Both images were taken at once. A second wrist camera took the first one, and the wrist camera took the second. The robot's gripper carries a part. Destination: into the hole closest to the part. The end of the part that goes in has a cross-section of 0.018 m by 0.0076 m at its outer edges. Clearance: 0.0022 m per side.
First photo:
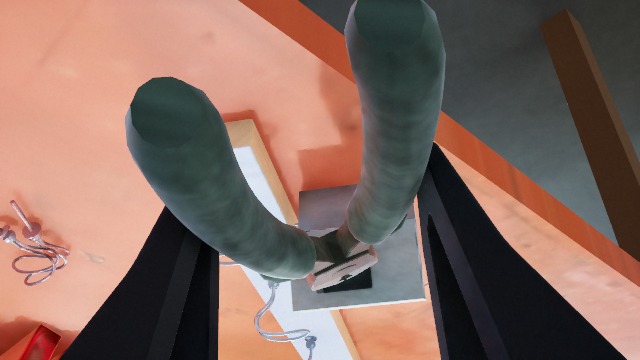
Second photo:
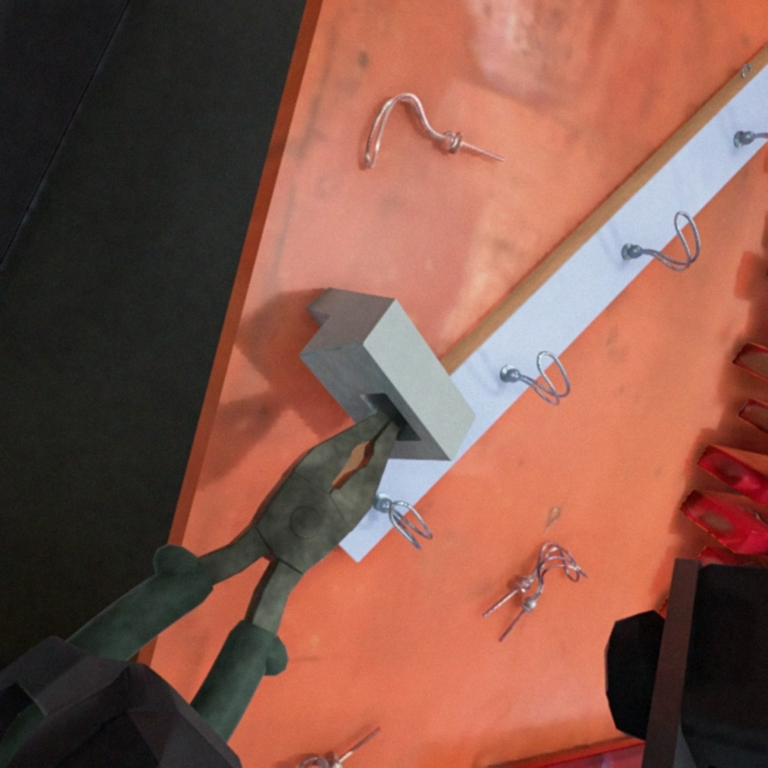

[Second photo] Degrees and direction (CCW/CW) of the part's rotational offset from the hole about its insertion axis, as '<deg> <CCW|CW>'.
19 CCW
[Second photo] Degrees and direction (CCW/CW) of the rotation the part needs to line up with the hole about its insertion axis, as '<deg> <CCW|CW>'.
19 CW
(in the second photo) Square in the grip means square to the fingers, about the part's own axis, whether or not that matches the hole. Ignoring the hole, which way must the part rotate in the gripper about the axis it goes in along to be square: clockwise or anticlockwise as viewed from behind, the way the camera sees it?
clockwise
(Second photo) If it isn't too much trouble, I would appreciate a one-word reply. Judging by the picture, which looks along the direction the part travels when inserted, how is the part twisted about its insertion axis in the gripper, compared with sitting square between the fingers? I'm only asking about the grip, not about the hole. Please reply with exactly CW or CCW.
CCW
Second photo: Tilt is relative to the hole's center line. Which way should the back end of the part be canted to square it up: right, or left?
It should be canted right.
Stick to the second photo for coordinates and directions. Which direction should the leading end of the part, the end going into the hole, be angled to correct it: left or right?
left
